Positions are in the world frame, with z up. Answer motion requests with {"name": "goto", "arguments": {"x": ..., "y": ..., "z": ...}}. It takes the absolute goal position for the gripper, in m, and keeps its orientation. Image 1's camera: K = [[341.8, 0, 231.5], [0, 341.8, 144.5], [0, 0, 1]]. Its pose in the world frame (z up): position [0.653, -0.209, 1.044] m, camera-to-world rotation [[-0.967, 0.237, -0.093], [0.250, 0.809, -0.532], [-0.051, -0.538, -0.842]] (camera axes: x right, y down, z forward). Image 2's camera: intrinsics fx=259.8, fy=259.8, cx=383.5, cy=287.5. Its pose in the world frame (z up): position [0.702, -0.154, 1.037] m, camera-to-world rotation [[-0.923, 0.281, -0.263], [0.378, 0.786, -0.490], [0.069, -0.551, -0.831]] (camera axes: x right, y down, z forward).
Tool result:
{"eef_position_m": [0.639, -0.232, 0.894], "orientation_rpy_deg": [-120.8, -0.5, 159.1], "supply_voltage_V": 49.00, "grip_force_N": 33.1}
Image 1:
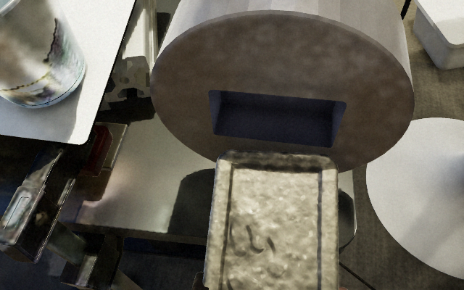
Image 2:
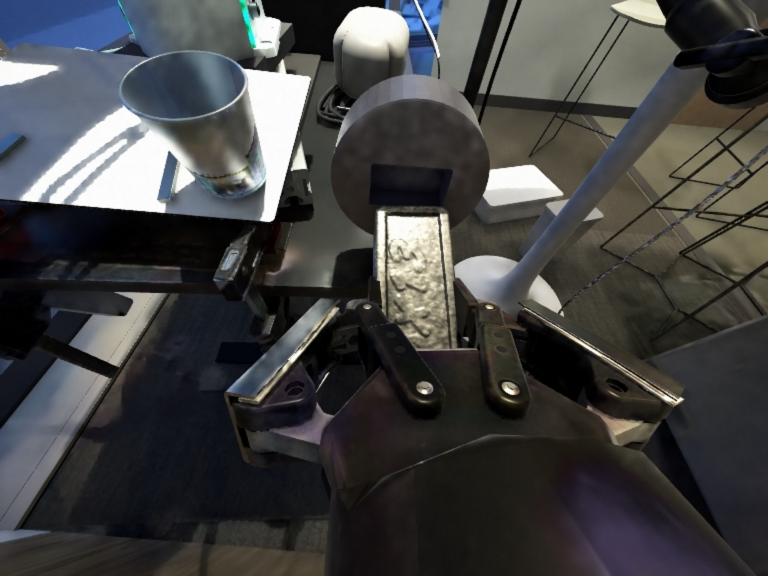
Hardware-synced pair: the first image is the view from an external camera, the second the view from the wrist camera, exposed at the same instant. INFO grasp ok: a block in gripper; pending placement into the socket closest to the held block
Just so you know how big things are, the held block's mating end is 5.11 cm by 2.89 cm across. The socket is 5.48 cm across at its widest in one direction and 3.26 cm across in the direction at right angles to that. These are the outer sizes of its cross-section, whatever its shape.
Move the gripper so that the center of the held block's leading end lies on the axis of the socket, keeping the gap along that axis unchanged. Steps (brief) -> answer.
Now at [0.639, -0.232, 0.894]
Move by [0.003, -0.001, 0.017]
x: 0.639 + 0.003 = 0.642
y: -0.232 - 0.001 = -0.233
z: 0.894 + 0.017 = 0.911
Answer: {"name": "goto", "arguments": {"x": 0.642, "y": -0.233, "z": 0.911}}
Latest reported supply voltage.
49.00 V
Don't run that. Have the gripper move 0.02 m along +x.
{"name": "goto", "arguments": {"x": 0.659, "y": -0.232, "z": 0.894}}
